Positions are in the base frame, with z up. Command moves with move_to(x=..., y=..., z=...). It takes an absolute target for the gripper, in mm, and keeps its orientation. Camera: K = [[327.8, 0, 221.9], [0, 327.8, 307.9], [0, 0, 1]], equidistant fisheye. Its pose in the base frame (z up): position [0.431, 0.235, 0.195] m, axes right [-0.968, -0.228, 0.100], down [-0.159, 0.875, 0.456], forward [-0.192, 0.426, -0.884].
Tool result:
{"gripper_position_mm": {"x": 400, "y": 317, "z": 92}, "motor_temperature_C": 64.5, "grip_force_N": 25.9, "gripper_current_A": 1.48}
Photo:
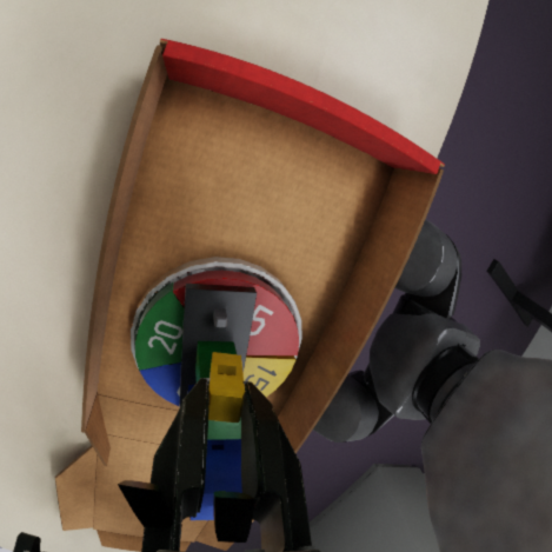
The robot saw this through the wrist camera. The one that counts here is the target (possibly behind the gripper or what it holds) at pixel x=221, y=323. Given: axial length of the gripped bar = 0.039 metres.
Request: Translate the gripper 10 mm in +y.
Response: move_to(x=400, y=327, z=92)
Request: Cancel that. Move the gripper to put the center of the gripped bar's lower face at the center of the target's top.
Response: move_to(x=402, y=307, z=68)
